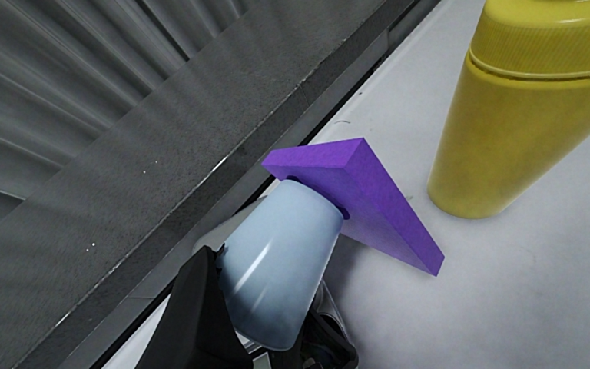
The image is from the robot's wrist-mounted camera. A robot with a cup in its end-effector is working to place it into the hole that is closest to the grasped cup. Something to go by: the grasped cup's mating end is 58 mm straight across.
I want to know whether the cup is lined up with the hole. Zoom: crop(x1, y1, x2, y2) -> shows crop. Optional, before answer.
crop(200, 120, 400, 320)
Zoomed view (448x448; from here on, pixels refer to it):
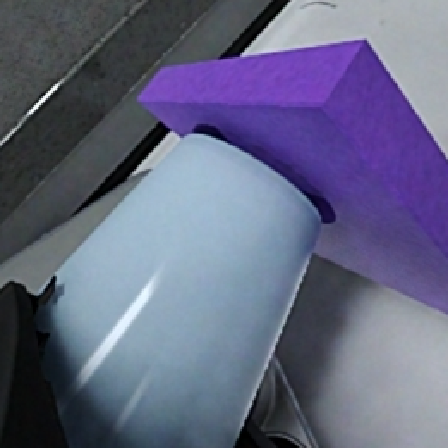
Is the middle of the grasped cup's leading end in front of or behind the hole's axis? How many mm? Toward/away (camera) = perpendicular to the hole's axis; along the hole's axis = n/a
Unclear from this view: somewhere between 9.0 mm in front and 3.0 mm behind. A closer look or another angle would help.
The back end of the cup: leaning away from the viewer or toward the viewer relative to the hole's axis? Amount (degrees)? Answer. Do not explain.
1 degree toward
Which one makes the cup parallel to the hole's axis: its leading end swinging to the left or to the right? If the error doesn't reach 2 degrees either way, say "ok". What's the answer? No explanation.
ok
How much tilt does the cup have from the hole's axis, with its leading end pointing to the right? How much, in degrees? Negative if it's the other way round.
0
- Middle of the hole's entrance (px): (260, 175)
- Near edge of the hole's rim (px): (274, 156)
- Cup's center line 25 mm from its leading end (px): (211, 242)
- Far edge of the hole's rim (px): (250, 189)
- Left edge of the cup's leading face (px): (186, 137)
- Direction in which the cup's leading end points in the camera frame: [0.56, -0.79, 0.25]
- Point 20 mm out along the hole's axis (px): (229, 222)
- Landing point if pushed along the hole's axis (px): (259, 169)
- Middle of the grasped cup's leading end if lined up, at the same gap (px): (253, 186)
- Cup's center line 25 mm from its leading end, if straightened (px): (210, 242)
